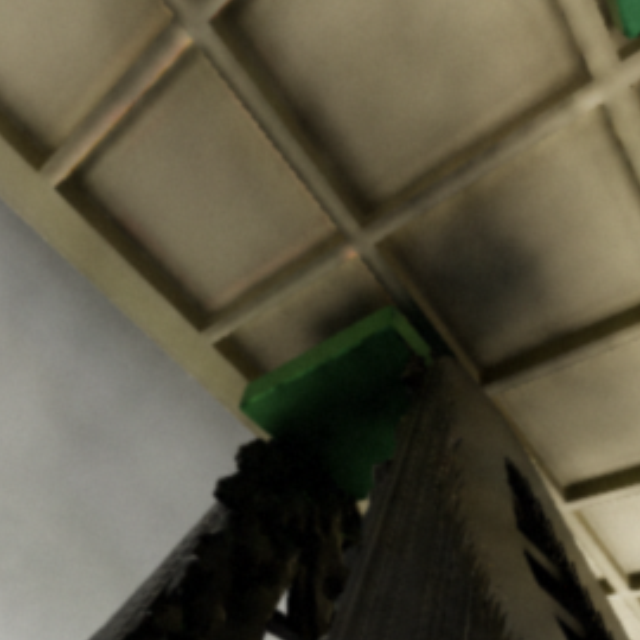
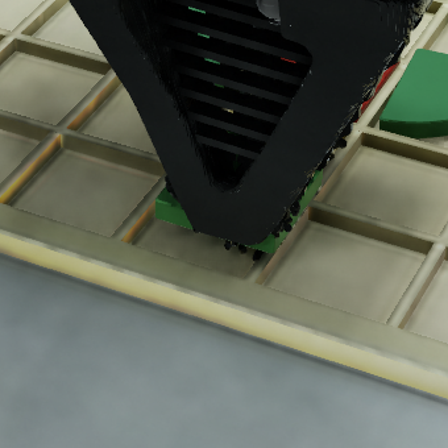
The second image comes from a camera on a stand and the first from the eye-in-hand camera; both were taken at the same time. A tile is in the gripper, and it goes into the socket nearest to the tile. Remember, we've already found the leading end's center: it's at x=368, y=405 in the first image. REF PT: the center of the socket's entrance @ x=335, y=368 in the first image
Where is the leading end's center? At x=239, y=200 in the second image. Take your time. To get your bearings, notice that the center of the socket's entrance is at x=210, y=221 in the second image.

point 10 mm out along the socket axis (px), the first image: x=326, y=416
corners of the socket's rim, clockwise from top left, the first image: x=208, y=343, x=357, y=253, x=467, y=394, x=319, y=452
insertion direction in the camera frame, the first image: [0.18, -0.64, 0.74]
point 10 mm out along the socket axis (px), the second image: x=210, y=182
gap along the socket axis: 5 mm
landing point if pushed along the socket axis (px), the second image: x=238, y=220
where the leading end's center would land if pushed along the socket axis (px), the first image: x=371, y=383
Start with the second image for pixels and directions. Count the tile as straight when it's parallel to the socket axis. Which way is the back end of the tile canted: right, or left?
It's canted right.
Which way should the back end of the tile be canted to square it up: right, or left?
It should be canted left.
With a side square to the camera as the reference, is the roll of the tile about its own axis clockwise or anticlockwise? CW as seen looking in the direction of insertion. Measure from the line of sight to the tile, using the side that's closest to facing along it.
clockwise
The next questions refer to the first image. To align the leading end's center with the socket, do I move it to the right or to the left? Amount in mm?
left, 6 mm
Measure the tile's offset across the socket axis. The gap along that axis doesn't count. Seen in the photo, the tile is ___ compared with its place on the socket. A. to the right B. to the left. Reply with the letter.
A
